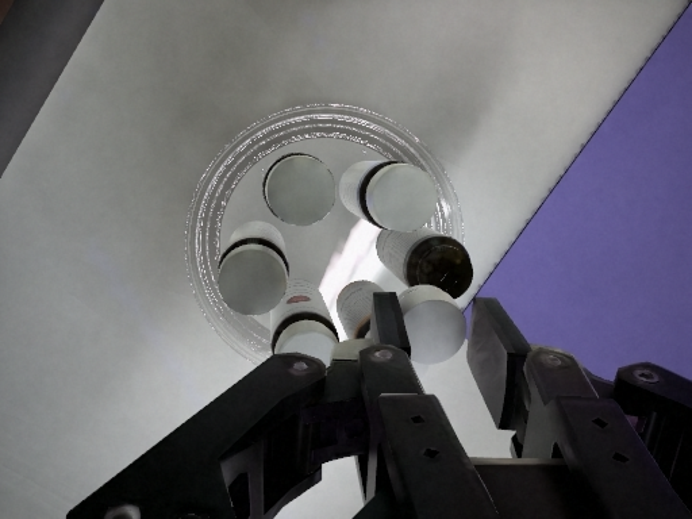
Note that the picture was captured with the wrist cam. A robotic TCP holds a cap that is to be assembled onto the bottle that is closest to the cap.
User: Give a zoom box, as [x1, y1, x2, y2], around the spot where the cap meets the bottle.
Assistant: [330, 190, 550, 410]
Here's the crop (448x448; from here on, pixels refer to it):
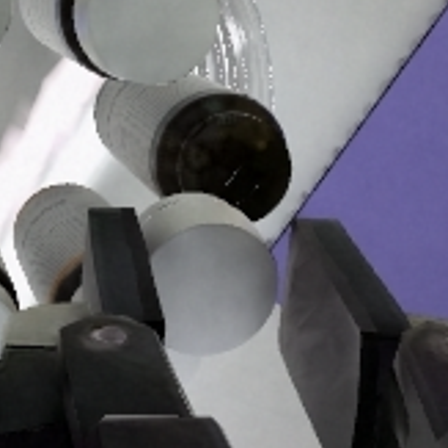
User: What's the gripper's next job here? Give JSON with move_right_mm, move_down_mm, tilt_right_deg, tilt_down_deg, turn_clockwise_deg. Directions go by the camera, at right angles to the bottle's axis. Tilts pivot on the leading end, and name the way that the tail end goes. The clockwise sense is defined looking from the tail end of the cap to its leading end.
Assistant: {"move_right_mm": 12.1, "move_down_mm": -10.3, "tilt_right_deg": 1, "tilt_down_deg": -8, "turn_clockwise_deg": 0}
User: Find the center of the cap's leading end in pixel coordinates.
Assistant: (186, 254)
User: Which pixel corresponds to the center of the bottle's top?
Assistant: (239, 171)
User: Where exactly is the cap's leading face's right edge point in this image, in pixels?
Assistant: (251, 252)
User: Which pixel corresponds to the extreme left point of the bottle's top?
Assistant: (185, 173)
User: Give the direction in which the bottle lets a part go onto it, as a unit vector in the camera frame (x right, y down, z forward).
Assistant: [-0.13, -0.17, 0.98]
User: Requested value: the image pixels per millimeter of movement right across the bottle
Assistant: 5.8
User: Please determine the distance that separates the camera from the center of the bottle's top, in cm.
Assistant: 19.3 cm
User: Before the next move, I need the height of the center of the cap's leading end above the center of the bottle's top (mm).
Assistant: 12.5 mm
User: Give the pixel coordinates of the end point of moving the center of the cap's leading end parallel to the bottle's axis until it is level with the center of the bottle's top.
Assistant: (166, 234)
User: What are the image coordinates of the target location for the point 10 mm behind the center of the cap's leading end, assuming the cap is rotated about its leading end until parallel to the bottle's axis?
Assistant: (204, 272)
